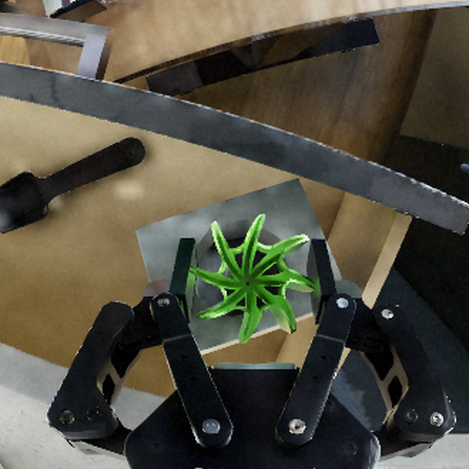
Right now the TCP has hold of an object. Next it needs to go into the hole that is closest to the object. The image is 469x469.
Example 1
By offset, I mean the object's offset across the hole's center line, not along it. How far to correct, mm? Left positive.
4.8 mm
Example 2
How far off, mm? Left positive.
-4.8 mm
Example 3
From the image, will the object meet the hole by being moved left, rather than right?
Yes
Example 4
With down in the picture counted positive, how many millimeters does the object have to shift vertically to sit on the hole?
-11.3 mm
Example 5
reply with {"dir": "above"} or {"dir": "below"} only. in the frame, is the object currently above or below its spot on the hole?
{"dir": "below"}
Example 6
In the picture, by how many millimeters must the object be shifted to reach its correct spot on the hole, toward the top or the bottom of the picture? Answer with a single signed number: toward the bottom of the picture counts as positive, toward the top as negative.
-11.3 mm
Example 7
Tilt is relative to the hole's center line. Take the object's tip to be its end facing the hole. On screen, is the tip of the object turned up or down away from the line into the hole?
up
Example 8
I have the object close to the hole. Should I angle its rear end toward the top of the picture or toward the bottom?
Top
